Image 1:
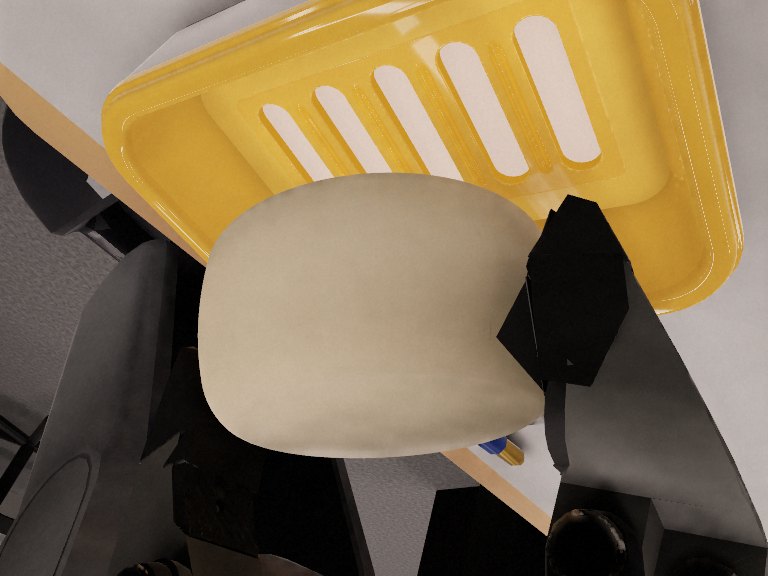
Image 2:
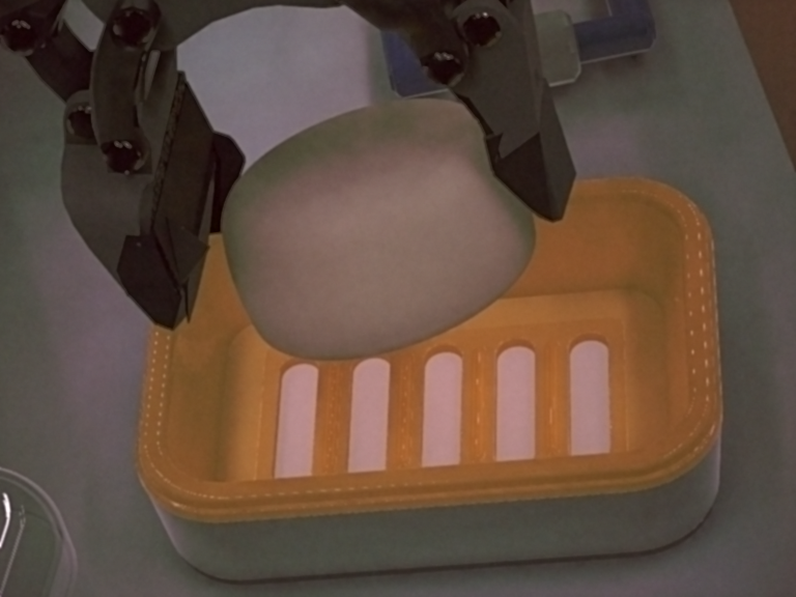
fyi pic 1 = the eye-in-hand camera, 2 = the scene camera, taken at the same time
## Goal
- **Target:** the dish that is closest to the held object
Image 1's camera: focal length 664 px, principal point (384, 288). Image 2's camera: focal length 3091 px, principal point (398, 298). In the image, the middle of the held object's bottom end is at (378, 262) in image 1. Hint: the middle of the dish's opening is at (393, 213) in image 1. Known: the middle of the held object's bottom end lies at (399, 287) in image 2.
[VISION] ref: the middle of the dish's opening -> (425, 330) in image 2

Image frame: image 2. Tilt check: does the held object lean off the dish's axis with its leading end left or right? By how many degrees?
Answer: right, 7 degrees

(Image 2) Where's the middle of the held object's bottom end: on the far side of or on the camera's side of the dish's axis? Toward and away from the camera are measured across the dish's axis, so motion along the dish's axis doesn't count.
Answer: camera's side

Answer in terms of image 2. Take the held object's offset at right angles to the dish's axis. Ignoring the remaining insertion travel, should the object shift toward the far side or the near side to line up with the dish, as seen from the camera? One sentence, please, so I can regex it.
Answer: It should shift toward the far side.

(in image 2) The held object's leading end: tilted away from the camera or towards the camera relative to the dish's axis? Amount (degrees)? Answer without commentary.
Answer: towards, 19 degrees

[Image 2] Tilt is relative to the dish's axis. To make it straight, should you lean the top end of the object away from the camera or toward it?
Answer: toward

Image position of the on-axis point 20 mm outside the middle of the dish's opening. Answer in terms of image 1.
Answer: (369, 283)

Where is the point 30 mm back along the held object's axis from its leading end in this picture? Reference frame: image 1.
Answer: (386, 408)

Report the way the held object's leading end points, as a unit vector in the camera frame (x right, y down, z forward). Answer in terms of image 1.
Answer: [-0.05, -0.89, 0.45]

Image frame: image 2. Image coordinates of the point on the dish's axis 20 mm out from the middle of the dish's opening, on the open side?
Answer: (412, 269)

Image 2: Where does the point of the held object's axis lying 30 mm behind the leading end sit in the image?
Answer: (355, 171)

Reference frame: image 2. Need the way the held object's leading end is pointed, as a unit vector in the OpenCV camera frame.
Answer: [0.31, 0.85, 0.43]

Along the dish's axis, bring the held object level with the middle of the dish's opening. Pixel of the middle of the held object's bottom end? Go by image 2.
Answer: (410, 342)

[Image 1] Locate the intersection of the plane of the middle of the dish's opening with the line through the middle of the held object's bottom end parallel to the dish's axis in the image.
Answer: (400, 201)

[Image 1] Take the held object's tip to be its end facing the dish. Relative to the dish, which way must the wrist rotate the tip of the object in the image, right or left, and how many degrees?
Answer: Right, 20 degrees
